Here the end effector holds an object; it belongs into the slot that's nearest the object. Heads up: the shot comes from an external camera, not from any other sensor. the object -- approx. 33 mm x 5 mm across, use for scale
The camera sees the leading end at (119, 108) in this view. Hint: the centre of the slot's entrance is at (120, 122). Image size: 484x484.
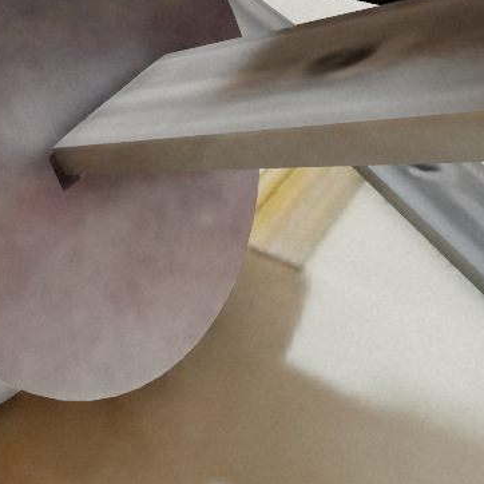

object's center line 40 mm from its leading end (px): (372, 70)
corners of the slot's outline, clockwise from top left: (46, 155), (167, 65), (179, 96), (64, 192)
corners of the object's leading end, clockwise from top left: (51, 147), (165, 52), (175, 76), (65, 174)
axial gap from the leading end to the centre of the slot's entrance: 1.4 mm
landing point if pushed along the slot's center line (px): (113, 109)
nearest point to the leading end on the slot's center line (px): (126, 122)

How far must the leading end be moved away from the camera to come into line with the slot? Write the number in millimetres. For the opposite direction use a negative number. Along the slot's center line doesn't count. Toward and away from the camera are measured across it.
+1.1

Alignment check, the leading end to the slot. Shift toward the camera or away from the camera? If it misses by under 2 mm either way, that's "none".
none

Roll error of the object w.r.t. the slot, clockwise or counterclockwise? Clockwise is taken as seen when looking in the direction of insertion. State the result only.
counterclockwise

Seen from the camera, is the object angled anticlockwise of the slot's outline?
Yes

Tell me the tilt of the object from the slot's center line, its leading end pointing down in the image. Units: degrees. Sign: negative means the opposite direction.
0

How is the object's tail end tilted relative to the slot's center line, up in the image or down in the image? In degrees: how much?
0°

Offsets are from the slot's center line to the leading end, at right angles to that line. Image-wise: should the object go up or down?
Down

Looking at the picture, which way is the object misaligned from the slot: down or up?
Up
